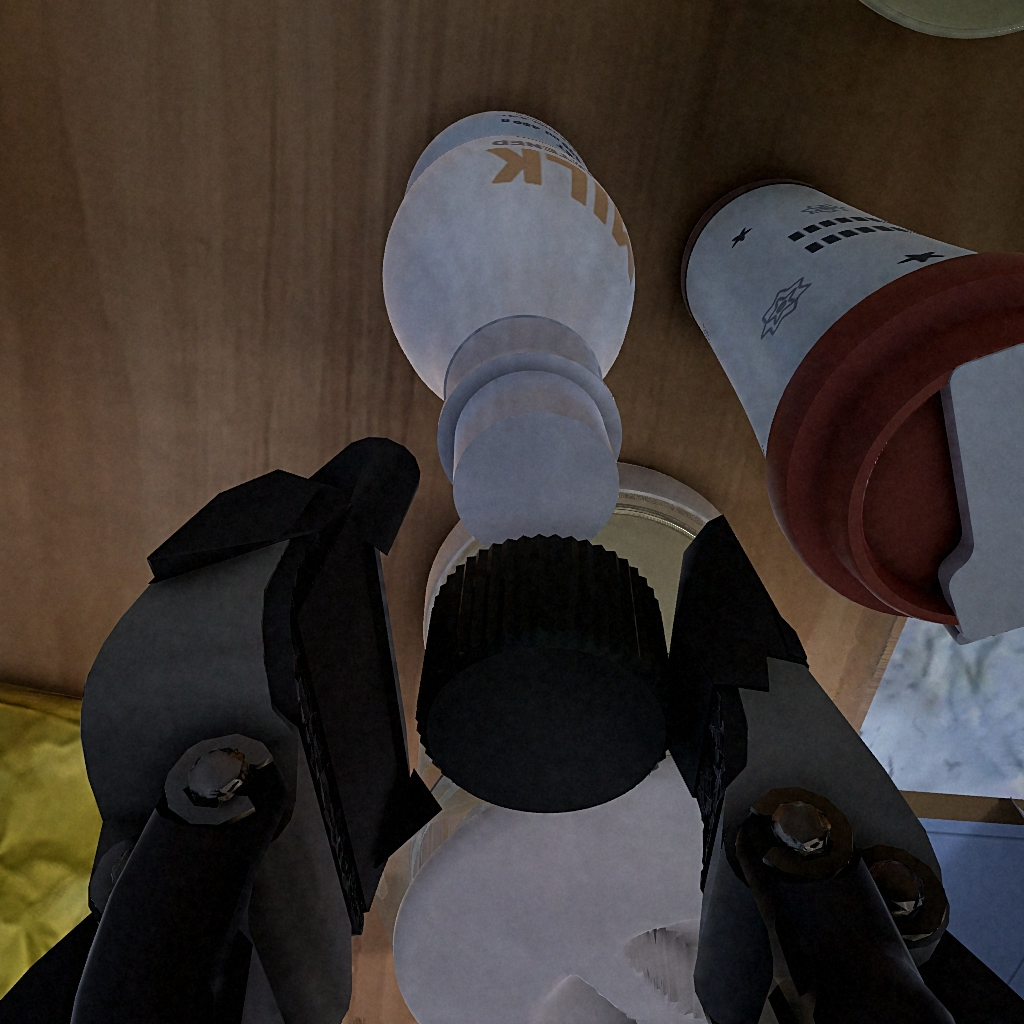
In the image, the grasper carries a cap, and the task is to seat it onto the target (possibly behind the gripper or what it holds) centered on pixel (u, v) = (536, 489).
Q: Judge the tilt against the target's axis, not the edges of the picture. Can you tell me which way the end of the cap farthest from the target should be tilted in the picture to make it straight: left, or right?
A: Right
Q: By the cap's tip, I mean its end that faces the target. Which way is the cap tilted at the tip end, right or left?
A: Right
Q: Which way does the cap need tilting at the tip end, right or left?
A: Left
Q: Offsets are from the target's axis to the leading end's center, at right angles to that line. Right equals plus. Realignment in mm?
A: 1 mm
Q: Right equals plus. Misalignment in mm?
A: -1 mm
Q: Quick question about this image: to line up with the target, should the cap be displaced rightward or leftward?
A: It should be displaced rightward.
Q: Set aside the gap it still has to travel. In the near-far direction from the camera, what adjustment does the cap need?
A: Move it nearer the camera.
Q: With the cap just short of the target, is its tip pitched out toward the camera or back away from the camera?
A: Out toward the camera
